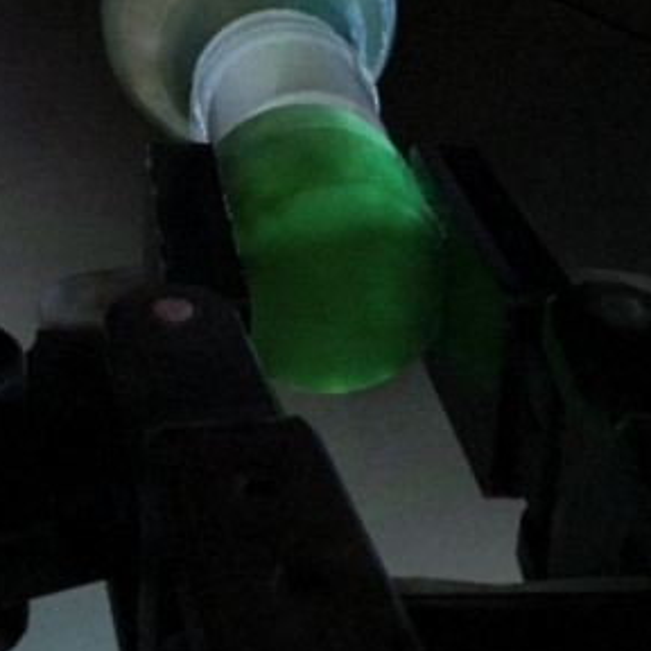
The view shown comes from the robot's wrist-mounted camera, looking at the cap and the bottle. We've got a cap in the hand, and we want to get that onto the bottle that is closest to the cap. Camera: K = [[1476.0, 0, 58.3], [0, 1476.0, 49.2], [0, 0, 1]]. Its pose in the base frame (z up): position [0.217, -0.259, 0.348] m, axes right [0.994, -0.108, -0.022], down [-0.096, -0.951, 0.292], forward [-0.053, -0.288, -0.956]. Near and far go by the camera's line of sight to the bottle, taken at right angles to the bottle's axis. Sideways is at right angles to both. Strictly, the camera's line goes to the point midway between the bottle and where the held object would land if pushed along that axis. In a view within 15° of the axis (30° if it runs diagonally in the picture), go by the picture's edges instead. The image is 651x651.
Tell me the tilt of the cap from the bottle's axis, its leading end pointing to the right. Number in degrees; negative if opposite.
-1
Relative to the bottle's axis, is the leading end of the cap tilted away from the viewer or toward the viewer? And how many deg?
3° toward
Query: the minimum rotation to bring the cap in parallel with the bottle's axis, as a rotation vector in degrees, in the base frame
[-2, -1, 0]
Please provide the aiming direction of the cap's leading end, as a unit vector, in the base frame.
[-0.02, 0.04, -1.00]
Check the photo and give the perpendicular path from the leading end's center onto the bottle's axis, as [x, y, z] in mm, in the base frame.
[1.2, 2.8, 0.0]
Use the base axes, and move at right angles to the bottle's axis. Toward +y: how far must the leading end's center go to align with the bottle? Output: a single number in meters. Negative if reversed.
0.0028
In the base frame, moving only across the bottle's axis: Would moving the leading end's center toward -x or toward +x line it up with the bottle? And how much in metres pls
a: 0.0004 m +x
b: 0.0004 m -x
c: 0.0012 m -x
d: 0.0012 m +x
d
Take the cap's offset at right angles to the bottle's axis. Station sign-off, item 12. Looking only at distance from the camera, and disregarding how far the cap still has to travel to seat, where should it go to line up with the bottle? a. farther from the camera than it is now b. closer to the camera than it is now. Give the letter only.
b
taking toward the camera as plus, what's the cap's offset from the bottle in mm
-2.4 mm
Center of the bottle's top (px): [307, 174]
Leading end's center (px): [299, 200]
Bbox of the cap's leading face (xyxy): [194, 102, 405, 294]
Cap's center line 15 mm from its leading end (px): [321, 260]
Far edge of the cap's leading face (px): [331, 289]
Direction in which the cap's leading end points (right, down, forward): [-0.01, -0.33, 0.94]
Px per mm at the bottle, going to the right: 8.5
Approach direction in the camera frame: [0.02, -0.29, 0.96]
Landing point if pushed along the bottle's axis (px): [298, 197]
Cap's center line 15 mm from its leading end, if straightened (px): [318, 255]
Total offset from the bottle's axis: 0.0031 m
